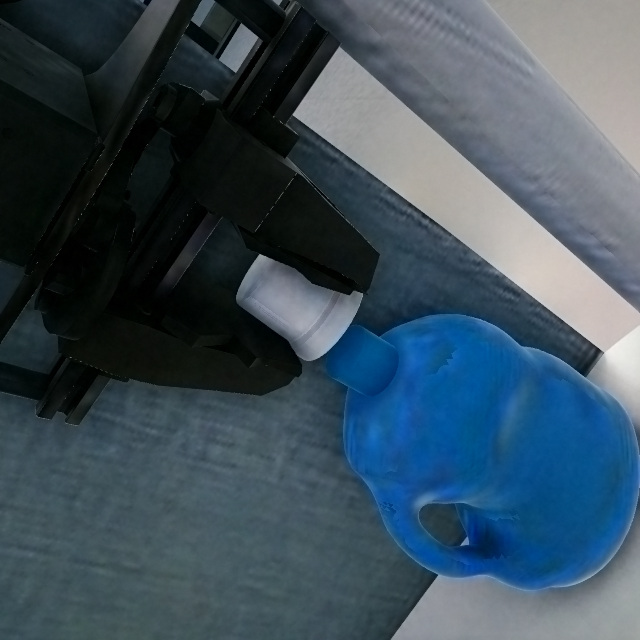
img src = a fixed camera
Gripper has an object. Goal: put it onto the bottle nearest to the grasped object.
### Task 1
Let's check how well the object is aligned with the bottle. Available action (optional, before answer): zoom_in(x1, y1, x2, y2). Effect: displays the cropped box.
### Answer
zoom_in(250, 250, 430, 430)
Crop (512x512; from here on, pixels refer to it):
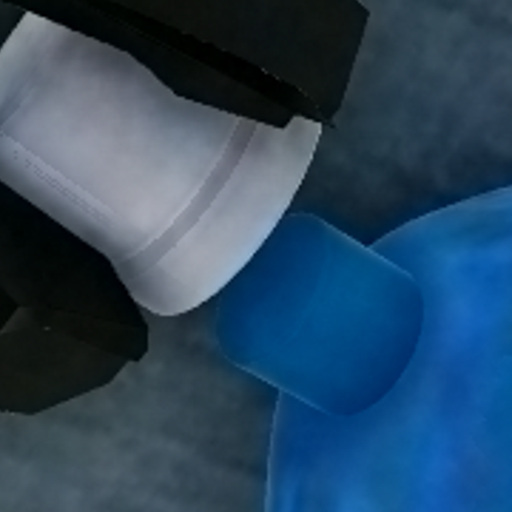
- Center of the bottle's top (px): [268, 286]
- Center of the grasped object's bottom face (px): [234, 196]
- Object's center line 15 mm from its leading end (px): [101, 106]
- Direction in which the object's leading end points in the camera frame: [0.79, 0.53, 0.32]
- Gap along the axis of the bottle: 0.0068 m
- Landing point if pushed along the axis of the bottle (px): [289, 230]
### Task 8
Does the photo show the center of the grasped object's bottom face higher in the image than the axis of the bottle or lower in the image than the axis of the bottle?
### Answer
Higher
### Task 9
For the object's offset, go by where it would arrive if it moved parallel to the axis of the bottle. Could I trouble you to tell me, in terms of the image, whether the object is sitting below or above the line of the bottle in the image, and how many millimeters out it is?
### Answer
Above, 5.4 mm
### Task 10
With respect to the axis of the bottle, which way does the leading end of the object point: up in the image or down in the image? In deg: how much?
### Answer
3° down
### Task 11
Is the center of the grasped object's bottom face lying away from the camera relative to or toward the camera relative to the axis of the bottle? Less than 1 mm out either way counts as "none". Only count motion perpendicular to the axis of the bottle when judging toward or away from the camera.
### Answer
Away
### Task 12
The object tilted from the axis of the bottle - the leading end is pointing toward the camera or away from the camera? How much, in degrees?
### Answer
9° toward
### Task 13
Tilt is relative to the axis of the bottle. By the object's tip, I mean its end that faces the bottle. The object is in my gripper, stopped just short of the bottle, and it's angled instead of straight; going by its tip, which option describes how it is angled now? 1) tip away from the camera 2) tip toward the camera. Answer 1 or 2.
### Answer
2
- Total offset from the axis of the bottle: 0.0057 m
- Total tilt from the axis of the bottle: 10°
